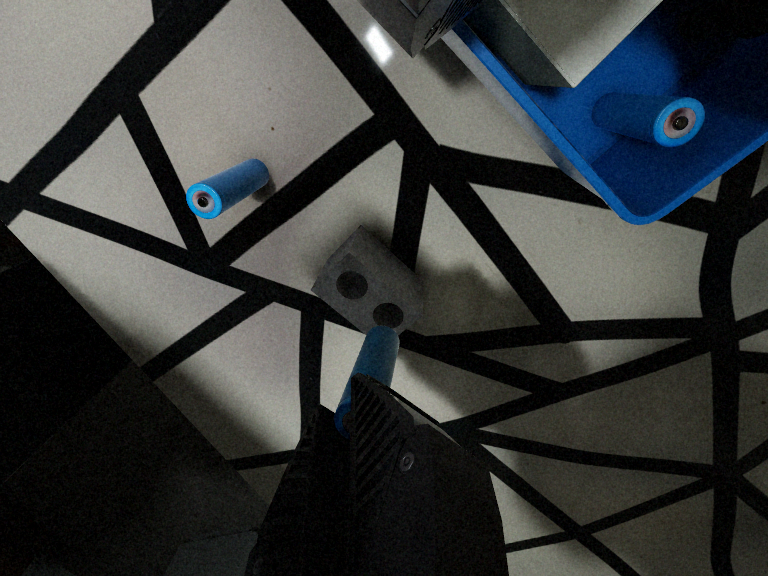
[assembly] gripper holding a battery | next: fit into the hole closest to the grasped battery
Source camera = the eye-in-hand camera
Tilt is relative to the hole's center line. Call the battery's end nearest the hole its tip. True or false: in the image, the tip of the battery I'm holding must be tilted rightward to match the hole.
False
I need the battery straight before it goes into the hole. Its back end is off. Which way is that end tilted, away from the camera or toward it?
Toward the camera.
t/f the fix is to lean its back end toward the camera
false
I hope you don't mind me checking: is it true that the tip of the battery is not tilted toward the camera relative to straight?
Yes
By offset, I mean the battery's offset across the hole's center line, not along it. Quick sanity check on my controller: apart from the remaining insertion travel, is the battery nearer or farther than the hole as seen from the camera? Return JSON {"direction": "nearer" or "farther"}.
{"direction": "nearer"}
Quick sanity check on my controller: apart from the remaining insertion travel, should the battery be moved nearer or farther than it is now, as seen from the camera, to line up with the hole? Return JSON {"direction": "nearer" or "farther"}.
{"direction": "farther"}
